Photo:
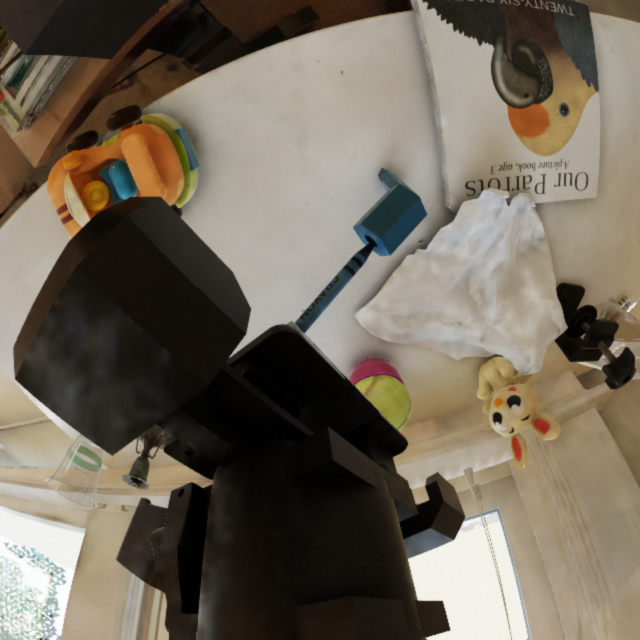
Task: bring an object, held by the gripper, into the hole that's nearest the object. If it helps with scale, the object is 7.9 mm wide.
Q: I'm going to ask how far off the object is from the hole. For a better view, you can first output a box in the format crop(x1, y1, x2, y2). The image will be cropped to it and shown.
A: crop(310, 200, 410, 300)
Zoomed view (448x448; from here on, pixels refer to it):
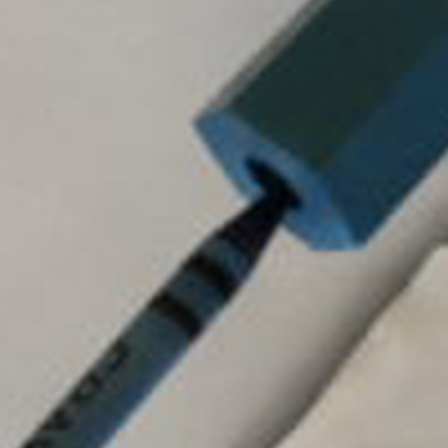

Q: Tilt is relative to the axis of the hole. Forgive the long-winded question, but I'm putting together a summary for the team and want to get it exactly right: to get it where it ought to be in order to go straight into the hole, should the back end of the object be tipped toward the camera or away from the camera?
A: Away

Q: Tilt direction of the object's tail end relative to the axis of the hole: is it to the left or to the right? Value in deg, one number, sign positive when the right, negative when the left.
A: 1

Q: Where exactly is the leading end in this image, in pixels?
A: (281,196)

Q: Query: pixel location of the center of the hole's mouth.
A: (273,184)

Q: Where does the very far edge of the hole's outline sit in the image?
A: (265,192)

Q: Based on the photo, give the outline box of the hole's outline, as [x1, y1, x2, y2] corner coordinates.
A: [244, 157, 302, 211]

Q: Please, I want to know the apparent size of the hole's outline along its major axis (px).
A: 76 px

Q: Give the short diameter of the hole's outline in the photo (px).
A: 23 px

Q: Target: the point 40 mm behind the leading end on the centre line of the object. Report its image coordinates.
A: (95,410)

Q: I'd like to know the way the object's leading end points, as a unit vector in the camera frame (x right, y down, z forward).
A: [0.63, -0.74, 0.23]

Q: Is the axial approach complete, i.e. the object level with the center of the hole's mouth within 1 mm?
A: Yes

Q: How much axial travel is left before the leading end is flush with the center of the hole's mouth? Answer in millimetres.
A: 0.4 mm

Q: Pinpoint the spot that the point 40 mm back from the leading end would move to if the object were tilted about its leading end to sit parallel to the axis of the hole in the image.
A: (79,414)

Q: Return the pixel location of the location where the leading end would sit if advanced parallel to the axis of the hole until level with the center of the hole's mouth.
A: (283,194)

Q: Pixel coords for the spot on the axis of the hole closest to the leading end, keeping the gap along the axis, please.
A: (271,186)
